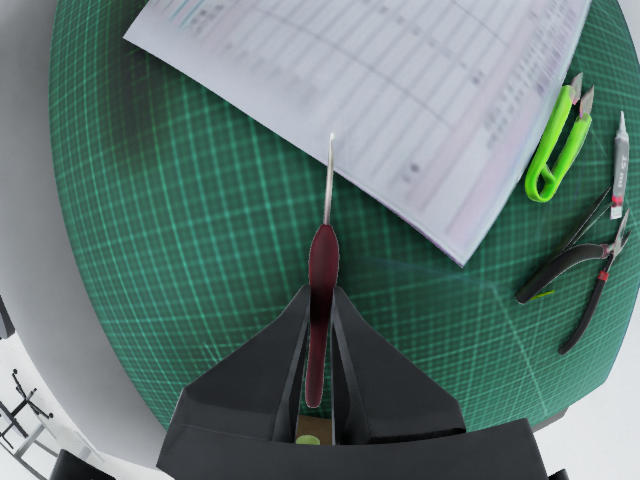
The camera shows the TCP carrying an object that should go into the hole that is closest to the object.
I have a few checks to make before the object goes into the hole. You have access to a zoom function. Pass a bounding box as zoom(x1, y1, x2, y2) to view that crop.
zoom(250, 370, 350, 470)
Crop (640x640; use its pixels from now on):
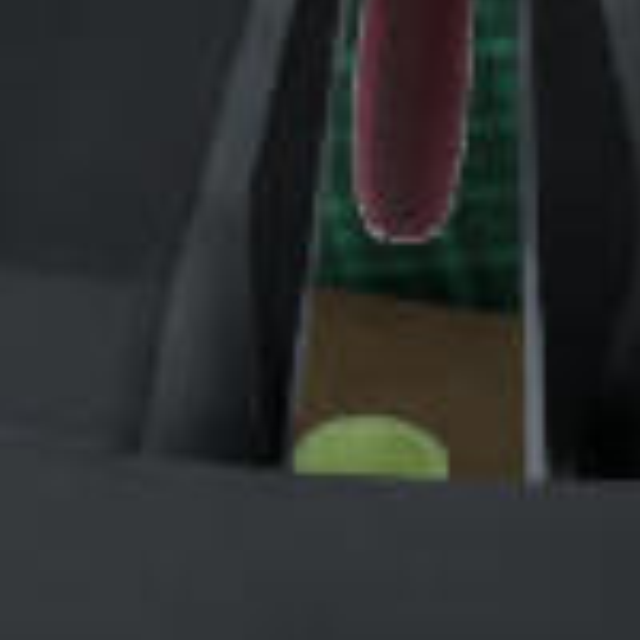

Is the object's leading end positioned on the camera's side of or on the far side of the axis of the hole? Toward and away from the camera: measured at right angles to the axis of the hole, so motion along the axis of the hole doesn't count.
far side

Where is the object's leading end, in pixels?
[402, 229]

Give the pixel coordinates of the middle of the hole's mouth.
[370, 466]

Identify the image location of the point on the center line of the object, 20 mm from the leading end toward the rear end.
[415, 71]

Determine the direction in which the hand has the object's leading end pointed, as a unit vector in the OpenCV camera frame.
[-0.06, 0.96, 0.26]

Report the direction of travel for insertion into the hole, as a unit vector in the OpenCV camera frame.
[-0.05, 0.96, 0.27]

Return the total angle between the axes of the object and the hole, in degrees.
1 degree
